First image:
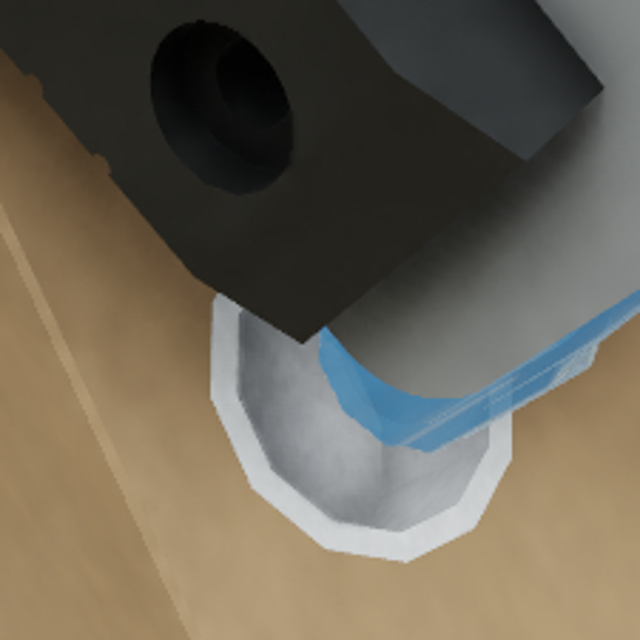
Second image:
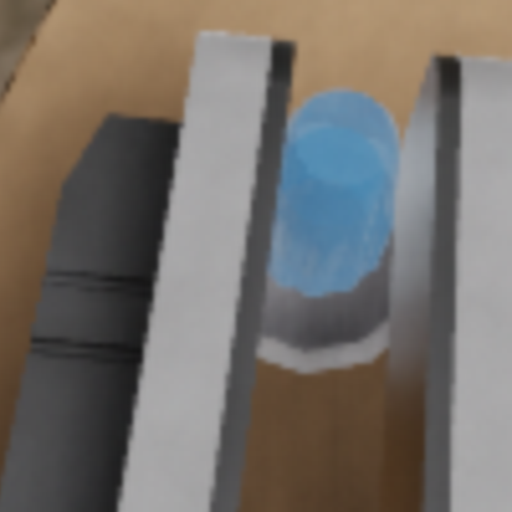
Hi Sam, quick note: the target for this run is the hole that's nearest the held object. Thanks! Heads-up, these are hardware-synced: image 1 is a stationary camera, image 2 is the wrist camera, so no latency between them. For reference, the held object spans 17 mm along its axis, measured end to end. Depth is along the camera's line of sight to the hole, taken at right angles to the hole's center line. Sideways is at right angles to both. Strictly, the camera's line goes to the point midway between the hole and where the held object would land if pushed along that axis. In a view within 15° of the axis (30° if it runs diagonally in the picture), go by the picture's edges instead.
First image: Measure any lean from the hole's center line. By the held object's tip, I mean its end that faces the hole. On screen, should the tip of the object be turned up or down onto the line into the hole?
up
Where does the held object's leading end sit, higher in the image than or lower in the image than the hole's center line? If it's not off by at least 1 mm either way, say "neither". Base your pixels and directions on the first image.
neither
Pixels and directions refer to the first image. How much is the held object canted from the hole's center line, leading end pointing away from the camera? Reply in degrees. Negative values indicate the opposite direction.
0
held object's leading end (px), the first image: (402,356)
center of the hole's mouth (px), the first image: (368,382)
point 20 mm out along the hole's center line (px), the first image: (639,227)
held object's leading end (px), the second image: (318,226)
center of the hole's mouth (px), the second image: (314,241)
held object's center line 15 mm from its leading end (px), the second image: (340,148)
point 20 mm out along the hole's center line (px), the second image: (348,122)
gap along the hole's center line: 3 mm
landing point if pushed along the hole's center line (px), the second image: (313,244)
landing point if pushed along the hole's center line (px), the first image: (366,377)
